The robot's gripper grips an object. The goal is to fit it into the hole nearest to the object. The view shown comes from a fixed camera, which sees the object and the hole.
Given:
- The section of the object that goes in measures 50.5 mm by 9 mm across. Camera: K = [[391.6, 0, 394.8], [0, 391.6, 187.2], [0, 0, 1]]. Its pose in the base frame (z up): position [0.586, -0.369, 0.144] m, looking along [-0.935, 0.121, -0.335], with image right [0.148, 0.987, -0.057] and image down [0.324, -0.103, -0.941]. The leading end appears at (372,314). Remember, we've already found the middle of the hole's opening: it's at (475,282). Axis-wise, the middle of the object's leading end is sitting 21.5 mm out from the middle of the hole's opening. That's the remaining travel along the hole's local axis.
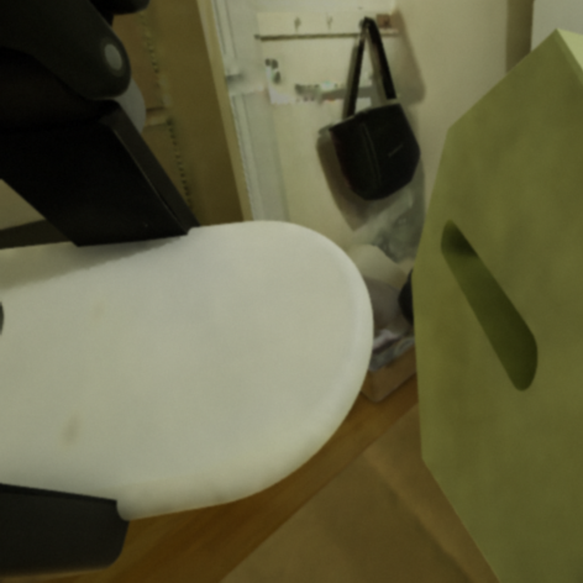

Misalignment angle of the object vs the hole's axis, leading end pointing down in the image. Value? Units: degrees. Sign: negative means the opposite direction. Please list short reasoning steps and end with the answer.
Leading end at (372,314)
50 mm back along its center line: (96,351)
If it were straight, that would be at (79,290)
The difference has a component of 67.0 px down in the image
At about 6.28 px/mm, that's 67.0 / 6.28 = 10.7 mm
Its rear end leans asin(10.7 / 50) = 12° that way, so its leading end points up in the image
Answer: -12
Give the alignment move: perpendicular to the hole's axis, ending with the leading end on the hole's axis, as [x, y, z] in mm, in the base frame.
[-5.2, 1.7, 6.2]
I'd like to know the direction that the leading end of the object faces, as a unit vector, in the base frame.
[0.02, 1.00, 0.00]
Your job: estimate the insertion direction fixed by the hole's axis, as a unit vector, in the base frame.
[0.00, 0.96, -0.26]
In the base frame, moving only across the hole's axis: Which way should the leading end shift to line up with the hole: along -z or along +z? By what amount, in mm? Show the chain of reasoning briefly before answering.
Move down in the image ≈ -8.2 mm, along [0.54, -0.22, -0.81]
Move farther from the camera ≈ 0.9 mm, along [-0.84, -0.14, -0.52]
z: -8.2 × -0.81 + 0.9 × -0.52 = 6.2 mm
Answer: 6.2 mm +z
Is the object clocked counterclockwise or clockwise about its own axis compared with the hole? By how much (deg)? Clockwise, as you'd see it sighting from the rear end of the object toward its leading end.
29° clockwise
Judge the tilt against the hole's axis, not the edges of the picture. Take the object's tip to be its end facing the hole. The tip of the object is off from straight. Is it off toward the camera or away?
toward
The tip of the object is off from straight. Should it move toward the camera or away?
away
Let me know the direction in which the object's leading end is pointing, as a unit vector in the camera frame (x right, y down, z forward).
[0.99, -0.10, 0.10]
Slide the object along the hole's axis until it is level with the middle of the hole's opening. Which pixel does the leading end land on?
(475,323)
